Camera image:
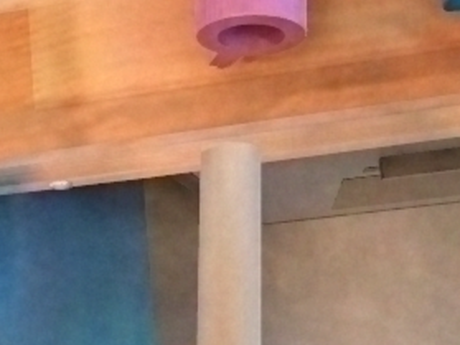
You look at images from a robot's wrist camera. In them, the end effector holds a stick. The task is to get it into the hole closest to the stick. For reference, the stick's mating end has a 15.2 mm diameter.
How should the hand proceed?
Swing the stick's tail end 3° farther from the camera, pivoting on its leading end. Move the stick 5 mm right and 11 mm closer to the camera. Then slide it straight in.
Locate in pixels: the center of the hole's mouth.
[250, 37]
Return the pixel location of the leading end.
[230, 148]
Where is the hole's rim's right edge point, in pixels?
[285, 36]
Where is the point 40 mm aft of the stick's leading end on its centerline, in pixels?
[228, 311]
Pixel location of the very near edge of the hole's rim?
[251, 23]
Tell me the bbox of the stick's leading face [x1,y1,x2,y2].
[200, 140, 261, 155]
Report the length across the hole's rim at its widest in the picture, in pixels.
68 px
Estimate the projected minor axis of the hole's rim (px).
25 px
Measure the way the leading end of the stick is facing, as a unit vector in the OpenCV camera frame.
[0.02, -0.98, 0.18]
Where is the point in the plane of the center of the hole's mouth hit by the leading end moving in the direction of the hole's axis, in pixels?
[229, 54]
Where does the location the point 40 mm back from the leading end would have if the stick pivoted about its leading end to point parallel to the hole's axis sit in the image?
[232, 311]
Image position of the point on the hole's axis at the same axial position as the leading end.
[252, 138]
